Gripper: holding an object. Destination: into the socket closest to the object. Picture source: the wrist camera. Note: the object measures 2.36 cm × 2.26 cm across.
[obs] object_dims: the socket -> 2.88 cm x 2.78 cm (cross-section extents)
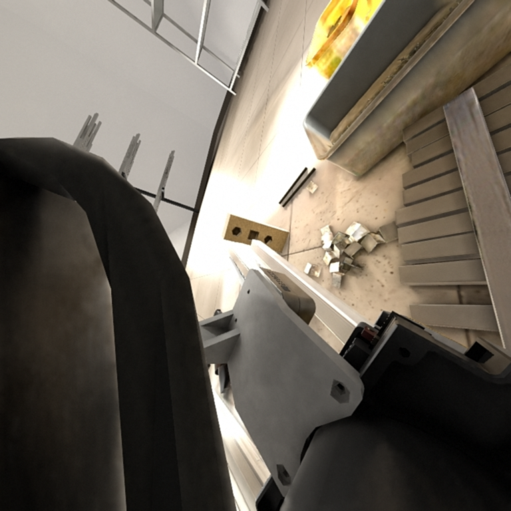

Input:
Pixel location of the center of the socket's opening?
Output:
[253, 236]
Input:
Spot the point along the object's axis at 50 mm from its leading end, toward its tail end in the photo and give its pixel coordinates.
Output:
[261, 250]
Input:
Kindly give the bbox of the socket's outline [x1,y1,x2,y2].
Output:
[247, 229, 259, 242]
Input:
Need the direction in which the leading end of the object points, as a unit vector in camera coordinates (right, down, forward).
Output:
[-0.30, -0.32, 0.90]
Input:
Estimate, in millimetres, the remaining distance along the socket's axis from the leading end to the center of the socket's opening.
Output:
Unclear at this size: roughly 21 to 66 mm. A closer look would help.
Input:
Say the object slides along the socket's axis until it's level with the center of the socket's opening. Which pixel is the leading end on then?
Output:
[250, 241]
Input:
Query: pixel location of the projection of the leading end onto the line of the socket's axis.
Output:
[257, 239]
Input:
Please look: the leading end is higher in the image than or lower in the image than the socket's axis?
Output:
lower
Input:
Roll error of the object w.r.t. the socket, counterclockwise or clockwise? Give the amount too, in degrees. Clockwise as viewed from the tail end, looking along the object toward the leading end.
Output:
Unclear from this view: somewhere between 7.0° clockwise and 22.0° counterclockwise. A closer look or another angle would help.
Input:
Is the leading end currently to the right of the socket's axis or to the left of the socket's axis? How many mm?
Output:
Hard to tell from this view: somewhere between 15.0 mm left and 2.0 mm left. I'd look again from closer, or from another side.
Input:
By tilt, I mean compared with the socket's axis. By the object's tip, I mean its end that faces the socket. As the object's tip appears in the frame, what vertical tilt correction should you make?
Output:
Tip tilted up
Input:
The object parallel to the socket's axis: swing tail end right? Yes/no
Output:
yes
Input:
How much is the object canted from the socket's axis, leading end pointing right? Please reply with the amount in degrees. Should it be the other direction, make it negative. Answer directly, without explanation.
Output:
3.8
